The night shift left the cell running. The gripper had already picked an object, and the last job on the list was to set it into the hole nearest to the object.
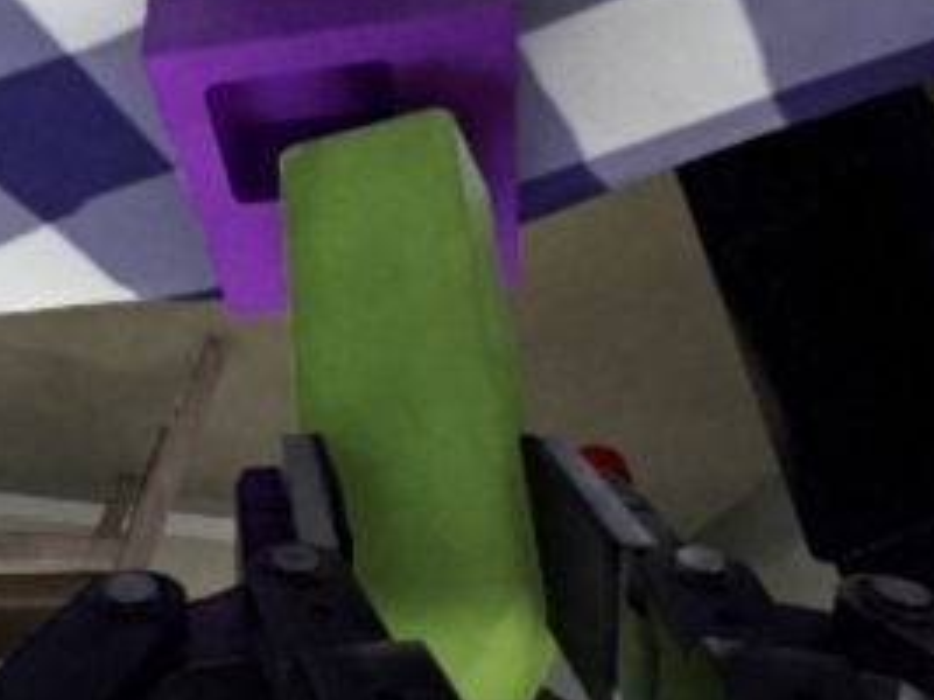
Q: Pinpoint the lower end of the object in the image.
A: [384, 163]
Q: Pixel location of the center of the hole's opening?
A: [307, 137]
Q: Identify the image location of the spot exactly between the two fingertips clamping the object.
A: [416, 495]
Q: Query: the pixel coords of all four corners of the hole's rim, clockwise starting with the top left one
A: [199, 85], [390, 57], [406, 184], [235, 205]
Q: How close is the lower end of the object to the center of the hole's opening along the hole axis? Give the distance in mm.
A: 6.7 mm
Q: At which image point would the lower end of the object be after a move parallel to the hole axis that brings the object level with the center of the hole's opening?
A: [381, 138]
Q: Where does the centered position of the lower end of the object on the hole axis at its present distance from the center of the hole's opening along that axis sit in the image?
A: [308, 162]
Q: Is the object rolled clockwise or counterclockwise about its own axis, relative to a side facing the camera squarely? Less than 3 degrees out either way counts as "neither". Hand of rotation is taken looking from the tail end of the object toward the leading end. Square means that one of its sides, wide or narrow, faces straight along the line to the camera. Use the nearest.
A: Counterclockwise
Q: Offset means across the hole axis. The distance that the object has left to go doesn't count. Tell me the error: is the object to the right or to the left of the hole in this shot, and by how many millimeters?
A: To the right, 13.9 millimeters
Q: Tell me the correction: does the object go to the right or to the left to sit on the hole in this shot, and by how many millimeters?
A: To the left, 13.9 millimeters
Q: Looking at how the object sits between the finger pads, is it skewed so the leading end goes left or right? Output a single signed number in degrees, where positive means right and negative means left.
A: -1.4
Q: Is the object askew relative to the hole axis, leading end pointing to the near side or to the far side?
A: Near side
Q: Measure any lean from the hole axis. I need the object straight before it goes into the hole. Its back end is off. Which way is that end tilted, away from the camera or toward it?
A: Away from the camera.
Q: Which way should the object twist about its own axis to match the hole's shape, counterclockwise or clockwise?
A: Clockwise
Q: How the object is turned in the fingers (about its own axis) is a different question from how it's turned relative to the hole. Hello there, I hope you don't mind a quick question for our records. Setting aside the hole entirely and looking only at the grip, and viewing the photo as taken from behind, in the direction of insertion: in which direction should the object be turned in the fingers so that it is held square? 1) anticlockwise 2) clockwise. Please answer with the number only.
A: 2
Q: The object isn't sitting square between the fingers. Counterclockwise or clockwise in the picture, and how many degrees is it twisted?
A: Counterclockwise, 25.8°
